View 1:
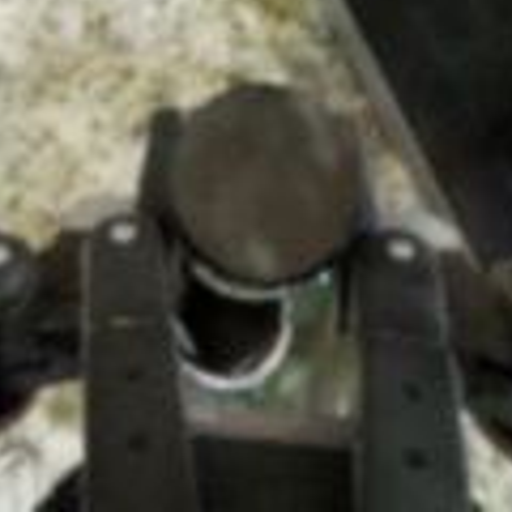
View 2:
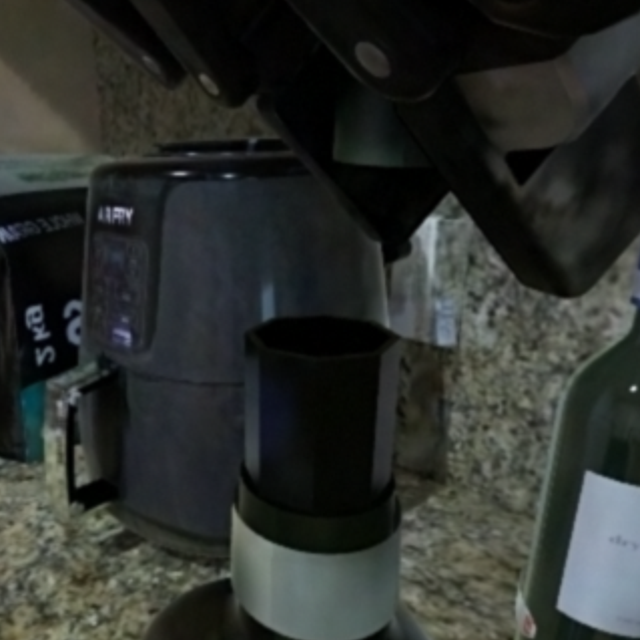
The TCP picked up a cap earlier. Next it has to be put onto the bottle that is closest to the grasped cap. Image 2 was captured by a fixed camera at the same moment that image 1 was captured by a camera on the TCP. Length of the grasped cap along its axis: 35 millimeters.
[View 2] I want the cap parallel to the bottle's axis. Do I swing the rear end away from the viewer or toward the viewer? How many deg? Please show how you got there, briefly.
Leading end at (440, 156)
10 mm back along its center line: (449, 82)
If it were straight, that would be at (447, 82)
The difference has a component of 0.5 px toward the viewer
At about 0.91 px/mm, that's 0.5 / 0.91 = 0.5 mm
Its rear end leans asin(0.5 / 10) = 3° that way, so its leading end points away from the viewer
So: 3° away

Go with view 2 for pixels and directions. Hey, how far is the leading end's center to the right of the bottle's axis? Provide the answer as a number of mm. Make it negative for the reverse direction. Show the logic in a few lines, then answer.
Leading end at (440, 156), bottle at (320, 334)
Gap along the axis ≈ 27.4 mm
Pushed straight on, it lands at (422, 333)
Its miss has a component of 101.6 px to the right
Scale that way ≈ 6.37 px/mm
Offset = 101.6 / 6.37 = 15.9 mm
So: 15.9
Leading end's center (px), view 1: (253, 210)
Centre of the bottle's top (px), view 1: (221, 305)
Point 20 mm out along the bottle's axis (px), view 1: (217, 298)
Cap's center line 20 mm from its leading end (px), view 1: (259, 194)
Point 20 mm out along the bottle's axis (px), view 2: (325, 211)
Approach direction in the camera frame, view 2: [0.05, 0.94, 0.33]
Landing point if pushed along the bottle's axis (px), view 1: (254, 231)

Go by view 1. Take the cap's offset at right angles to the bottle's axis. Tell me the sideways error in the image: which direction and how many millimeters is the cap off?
Right, 7.5 mm

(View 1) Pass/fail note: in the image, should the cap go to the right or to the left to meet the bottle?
To the left
